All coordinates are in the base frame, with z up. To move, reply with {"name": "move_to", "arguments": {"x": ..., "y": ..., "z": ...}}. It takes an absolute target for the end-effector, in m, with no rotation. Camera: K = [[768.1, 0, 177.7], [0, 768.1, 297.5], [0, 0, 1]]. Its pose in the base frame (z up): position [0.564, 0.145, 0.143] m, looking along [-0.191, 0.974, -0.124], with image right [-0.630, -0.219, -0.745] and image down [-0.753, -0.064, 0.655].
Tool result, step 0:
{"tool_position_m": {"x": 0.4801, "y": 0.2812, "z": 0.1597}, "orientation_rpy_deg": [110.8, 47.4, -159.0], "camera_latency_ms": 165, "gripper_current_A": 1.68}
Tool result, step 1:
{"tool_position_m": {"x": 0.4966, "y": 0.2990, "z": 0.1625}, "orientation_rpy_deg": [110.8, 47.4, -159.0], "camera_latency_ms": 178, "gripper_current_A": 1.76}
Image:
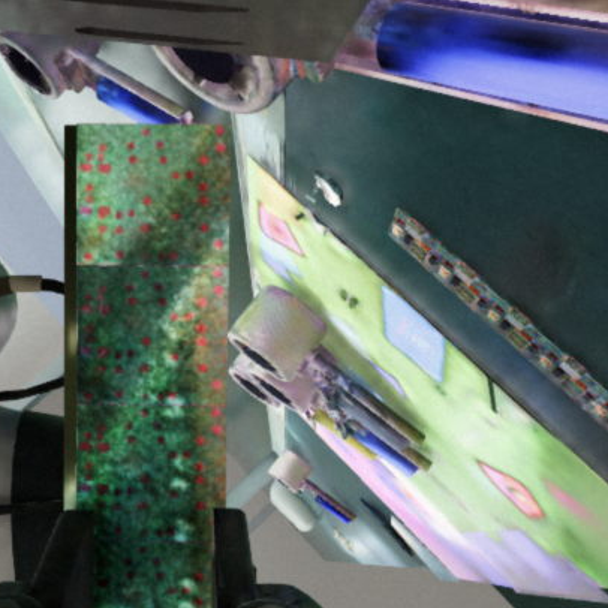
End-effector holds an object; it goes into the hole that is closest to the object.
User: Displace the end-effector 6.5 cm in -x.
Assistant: {"name": "move_to", "arguments": {"x": 0.4316, "y": 0.2990, "z": 0.1625}}
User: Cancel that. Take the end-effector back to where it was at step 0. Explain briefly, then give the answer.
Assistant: Now at {"x": 0.4966, "y": 0.2990, "z": 0.1625}
Move by {"x": -0.0165, "y": -0.0178, "z": -0.0028}
x: 0.4966 - 0.0165 = 0.4801
y: 0.2990 - 0.0178 = 0.2812
z: 0.1625 - 0.0028 = 0.1597
Answer: {"name": "move_to", "arguments": {"x": 0.4801, "y": 0.2812, "z": 0.1597}}
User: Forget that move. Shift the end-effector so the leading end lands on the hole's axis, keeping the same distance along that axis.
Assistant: {"name": "move_to", "arguments": {"x": 0.4959, "y": 0.3019, "z": 0.1618}}
